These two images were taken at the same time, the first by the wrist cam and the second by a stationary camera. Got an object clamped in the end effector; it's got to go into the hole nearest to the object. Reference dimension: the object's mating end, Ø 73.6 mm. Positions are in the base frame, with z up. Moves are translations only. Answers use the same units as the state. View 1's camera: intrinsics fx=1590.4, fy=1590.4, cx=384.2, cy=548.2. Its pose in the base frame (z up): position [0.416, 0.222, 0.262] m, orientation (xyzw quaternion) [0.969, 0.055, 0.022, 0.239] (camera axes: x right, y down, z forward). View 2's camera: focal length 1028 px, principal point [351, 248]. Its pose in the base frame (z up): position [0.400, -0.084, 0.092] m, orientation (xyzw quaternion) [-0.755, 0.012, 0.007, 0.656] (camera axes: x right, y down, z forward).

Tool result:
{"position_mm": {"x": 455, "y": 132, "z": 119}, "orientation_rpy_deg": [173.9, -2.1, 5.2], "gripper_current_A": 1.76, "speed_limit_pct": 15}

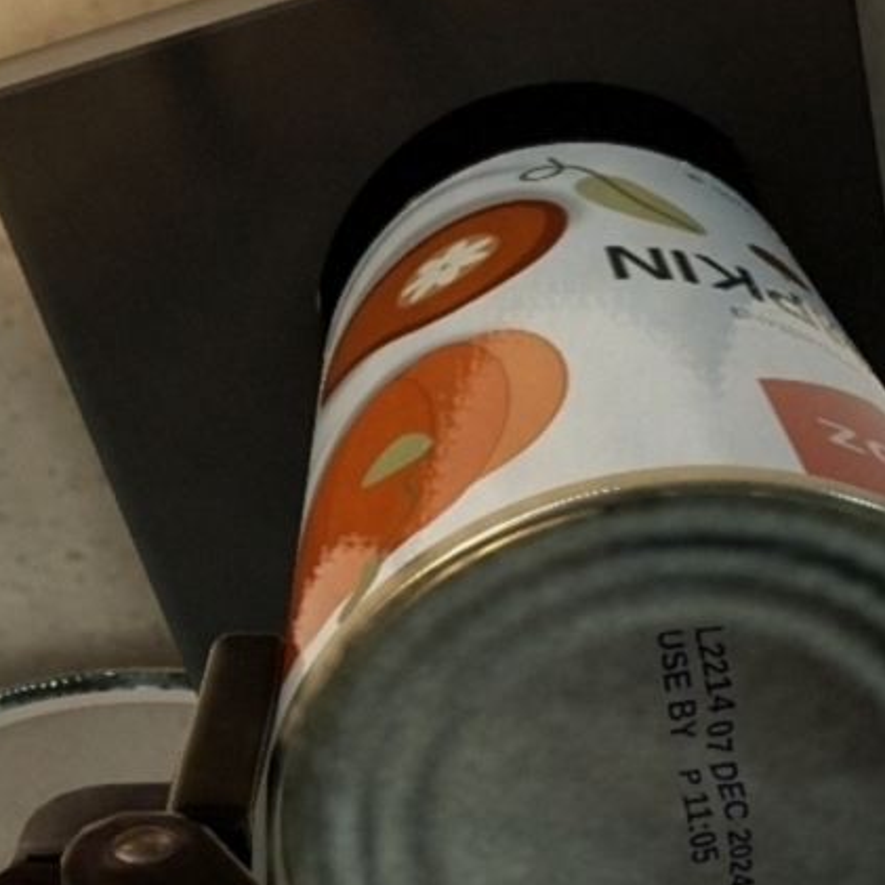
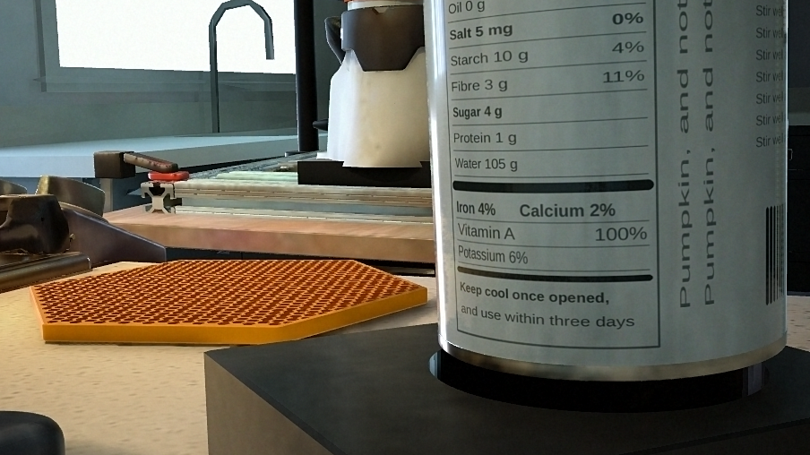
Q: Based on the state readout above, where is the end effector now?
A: {"x": 455, "y": 132, "z": 119}

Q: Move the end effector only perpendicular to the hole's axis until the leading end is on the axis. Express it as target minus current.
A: {"x": -1, "y": 5, "z": 0}
